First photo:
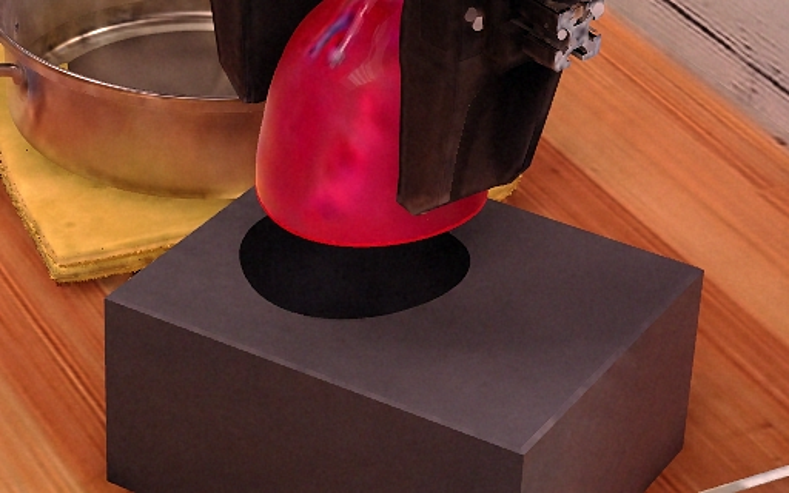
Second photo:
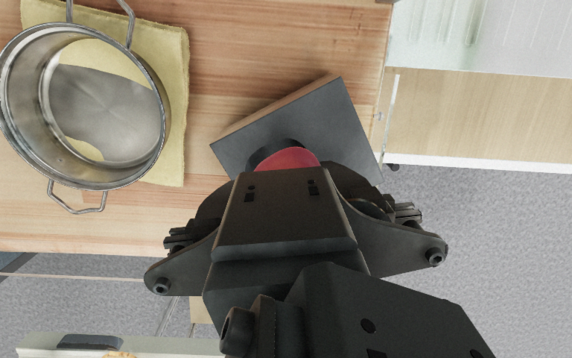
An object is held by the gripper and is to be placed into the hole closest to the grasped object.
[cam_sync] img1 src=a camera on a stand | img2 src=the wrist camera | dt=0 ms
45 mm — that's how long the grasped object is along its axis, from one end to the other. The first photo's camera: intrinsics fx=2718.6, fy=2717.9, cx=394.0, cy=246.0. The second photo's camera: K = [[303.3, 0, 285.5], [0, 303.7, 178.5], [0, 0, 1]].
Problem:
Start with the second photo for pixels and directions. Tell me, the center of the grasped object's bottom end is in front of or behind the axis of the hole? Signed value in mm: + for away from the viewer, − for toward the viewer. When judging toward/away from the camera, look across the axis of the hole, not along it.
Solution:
-0.1

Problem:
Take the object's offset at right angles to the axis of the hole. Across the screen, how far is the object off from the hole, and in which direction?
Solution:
5.0 mm to the right
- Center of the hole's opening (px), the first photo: [352, 258]
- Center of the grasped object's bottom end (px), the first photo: [370, 188]
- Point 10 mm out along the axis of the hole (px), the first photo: [354, 212]
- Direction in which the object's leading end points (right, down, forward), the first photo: [-0.04, 0.85, 0.52]
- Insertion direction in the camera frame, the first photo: [-0.04, 0.85, 0.52]
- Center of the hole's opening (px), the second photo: [280, 171]
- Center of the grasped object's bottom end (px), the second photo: [288, 181]
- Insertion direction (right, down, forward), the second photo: [-0.01, -0.37, 0.93]
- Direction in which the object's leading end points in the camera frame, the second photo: [-0.01, -0.37, 0.93]
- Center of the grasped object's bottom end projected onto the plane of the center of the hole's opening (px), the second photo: [288, 171]
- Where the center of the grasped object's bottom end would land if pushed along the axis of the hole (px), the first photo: [367, 270]

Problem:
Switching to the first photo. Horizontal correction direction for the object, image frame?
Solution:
left

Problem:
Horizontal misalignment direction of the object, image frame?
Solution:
right
